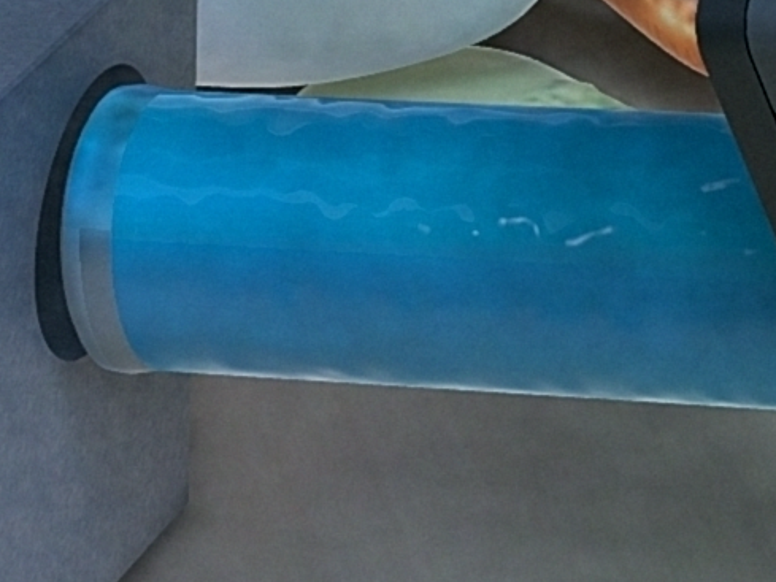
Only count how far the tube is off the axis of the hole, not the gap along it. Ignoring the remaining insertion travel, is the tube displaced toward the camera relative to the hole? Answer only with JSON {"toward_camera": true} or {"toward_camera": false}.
{"toward_camera": false}
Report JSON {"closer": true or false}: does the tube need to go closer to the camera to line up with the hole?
{"closer": true}
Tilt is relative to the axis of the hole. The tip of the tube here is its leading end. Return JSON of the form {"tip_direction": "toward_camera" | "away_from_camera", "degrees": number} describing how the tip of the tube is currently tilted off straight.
{"tip_direction": "away_from_camera", "degrees": 3}
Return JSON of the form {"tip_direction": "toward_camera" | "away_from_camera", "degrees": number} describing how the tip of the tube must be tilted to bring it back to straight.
{"tip_direction": "toward_camera", "degrees": 3}
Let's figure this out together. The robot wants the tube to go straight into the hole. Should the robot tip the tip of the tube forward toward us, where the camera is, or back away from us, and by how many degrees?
Forward toward us, 3 degrees.
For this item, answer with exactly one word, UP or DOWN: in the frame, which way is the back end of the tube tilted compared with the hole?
UP
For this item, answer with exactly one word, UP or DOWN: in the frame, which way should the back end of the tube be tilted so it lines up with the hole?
DOWN
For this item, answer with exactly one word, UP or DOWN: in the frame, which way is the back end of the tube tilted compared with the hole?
UP
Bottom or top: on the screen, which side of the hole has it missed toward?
bottom
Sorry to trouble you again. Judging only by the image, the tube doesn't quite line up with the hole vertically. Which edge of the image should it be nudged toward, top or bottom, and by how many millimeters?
Top, 1.8 mm
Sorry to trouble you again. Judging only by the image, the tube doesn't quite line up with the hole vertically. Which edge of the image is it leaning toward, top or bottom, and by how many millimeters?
Bottom, 1.8 mm
